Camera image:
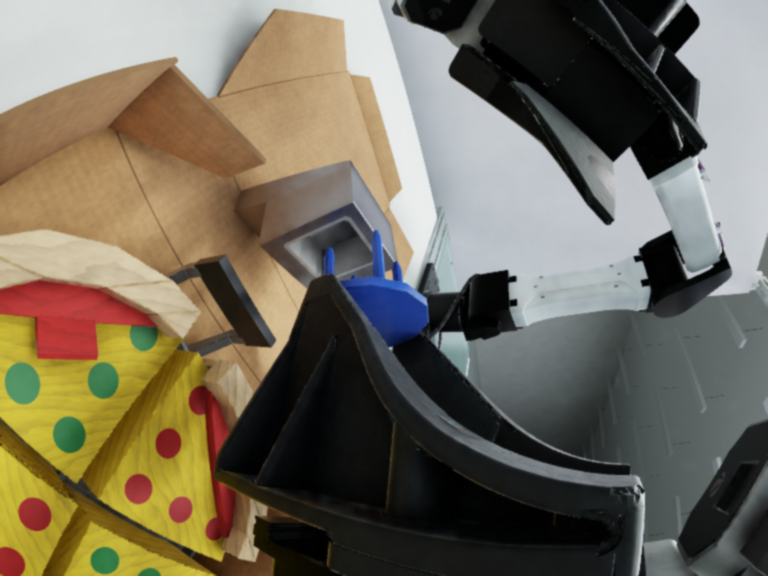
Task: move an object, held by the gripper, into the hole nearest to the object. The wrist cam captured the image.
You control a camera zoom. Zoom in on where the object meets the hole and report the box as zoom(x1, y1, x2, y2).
zoom(250, 160, 490, 400)
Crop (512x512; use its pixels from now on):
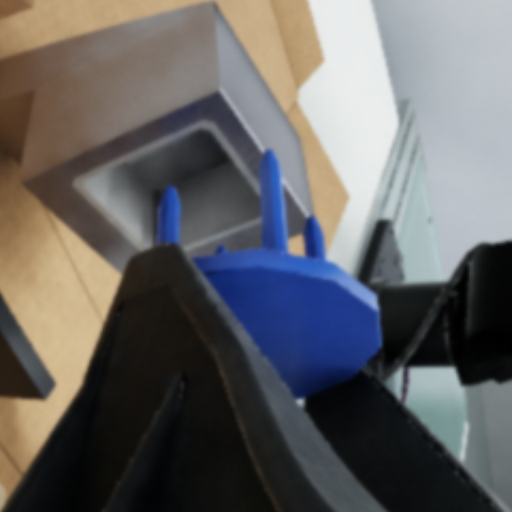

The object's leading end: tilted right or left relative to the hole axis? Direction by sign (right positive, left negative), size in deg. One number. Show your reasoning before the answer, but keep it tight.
Leading end at (242, 203)
30 mm back along its center line: (247, 314)
If it were straight, that would be at (254, 314)
The difference has a component of 7.5 px left
At about 4.93 px/mm, that's 7.5 / 4.93 = 1.5 mm
Its back end leans asin(1.5 / 30) = 3° that way, so its leading end points right
Final answer: 3

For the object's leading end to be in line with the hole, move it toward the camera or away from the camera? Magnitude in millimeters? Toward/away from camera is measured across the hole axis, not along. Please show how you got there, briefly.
Leading end at (242, 203), hole at (178, 198)
Gap along the axis ≈ 5.0 mm
Pushed straight in, it lands at (241, 187)
Its miss has a component of 6.8 px toward the camera
Scale that way ≈ 2.89 px/mm
Offset = 6.8 / 2.89 = 2.4 mm
Final answer: Away, 2.4 mm

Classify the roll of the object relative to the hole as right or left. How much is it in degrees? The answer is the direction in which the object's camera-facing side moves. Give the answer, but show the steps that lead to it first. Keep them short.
Across its leading end, its midline runs from (191, 221) to (297, 184)
Matched to the hole, that would run from (191, 221) to (296, 184)
So it's rolled about 0°
Final answer: 0°

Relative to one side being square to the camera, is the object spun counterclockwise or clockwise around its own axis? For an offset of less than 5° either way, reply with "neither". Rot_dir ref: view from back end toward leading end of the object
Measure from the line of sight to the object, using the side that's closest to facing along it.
Counterclockwise
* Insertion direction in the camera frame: [-0.11, -0.81, 0.58]
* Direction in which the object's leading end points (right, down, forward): [-0.06, -0.81, 0.59]
